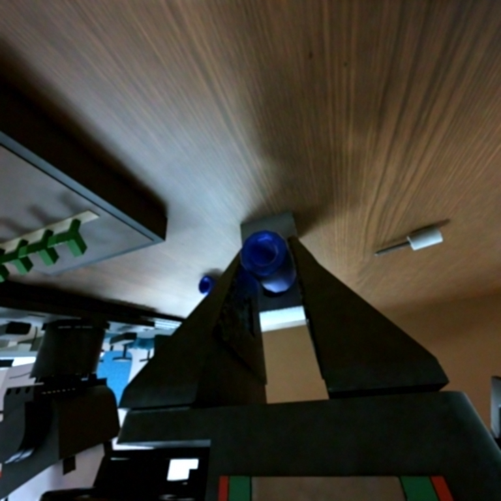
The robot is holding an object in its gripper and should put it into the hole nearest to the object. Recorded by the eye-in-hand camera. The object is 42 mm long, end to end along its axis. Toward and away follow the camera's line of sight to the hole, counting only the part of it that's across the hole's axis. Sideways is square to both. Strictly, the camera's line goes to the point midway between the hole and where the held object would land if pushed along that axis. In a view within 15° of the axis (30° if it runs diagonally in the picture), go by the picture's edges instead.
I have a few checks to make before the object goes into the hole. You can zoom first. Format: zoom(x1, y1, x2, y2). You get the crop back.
zoom(210, 200, 310, 300)
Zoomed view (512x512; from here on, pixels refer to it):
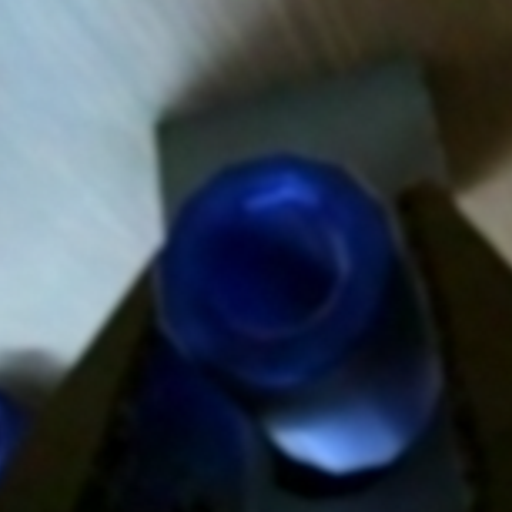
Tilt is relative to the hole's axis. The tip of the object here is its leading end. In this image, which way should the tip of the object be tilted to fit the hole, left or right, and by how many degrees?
Left, 3 degrees
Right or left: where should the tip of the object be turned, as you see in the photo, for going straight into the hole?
left
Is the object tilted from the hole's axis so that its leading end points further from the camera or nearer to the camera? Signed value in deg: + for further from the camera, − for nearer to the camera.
5
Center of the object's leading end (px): (347, 379)
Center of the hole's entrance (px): (321, 407)
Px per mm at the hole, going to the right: 8.0
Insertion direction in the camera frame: [0.26, 0.43, 0.86]
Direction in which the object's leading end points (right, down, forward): [0.28, 0.35, 0.90]
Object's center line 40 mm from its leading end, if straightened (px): (280, 229)
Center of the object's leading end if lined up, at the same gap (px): (316, 398)
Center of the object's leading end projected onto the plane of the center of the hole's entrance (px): (352, 388)
